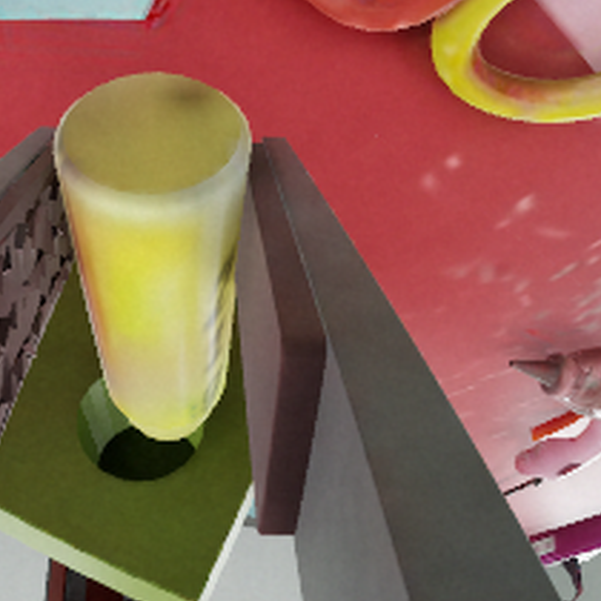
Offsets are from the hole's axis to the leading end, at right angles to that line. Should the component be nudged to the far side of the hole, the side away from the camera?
No
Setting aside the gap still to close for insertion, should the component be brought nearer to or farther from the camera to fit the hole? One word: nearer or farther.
nearer
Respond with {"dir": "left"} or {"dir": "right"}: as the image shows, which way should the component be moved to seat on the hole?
{"dir": "left"}
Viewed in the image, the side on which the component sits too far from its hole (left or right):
Right
